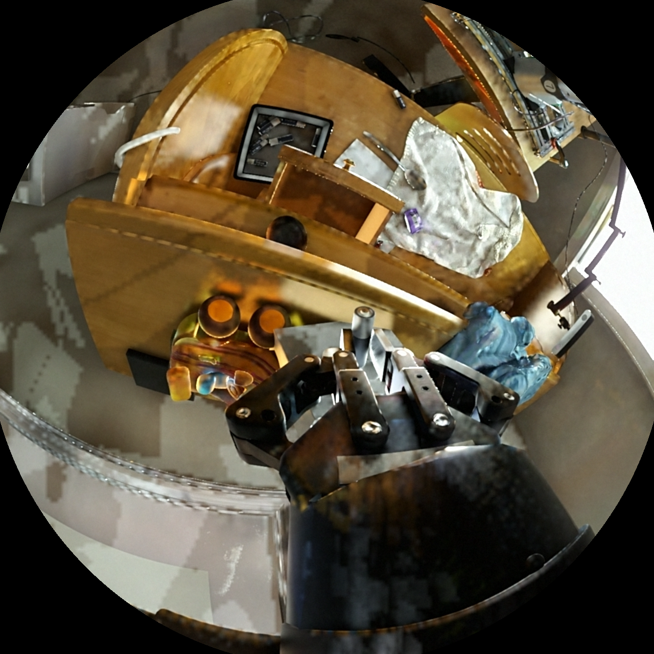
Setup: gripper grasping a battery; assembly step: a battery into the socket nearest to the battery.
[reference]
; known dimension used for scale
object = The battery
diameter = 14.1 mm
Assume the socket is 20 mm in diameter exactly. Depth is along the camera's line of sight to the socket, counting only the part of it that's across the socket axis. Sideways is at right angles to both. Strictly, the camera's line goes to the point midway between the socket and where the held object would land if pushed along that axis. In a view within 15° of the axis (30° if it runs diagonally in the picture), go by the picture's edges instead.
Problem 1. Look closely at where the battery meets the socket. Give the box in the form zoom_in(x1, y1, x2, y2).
zoom_in(310, 300, 410, 400)
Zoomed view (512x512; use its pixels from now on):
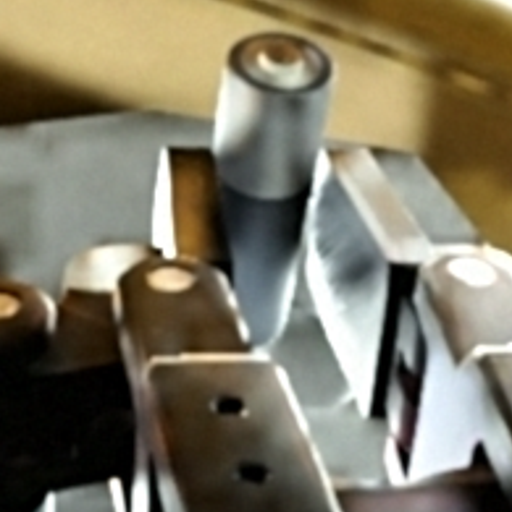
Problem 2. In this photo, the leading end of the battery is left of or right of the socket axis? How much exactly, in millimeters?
left, 12.0 mm
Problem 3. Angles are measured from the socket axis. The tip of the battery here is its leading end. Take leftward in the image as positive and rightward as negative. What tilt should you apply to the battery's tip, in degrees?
14°
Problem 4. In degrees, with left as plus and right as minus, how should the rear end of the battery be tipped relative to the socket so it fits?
-14°
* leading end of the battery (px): (238, 317)
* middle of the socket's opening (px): (304, 356)
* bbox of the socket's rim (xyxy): [247, 307, 360, 408]
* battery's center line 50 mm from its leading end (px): (281, 58)
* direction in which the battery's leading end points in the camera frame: [-0.02, 0.76, 0.65]
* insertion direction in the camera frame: [-0.30, 0.71, 0.64]
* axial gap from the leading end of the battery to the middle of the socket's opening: 4.0 mm
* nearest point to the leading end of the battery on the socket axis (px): (315, 342)
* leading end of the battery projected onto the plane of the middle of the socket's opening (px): (228, 333)
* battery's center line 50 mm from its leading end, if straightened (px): (387, 79)
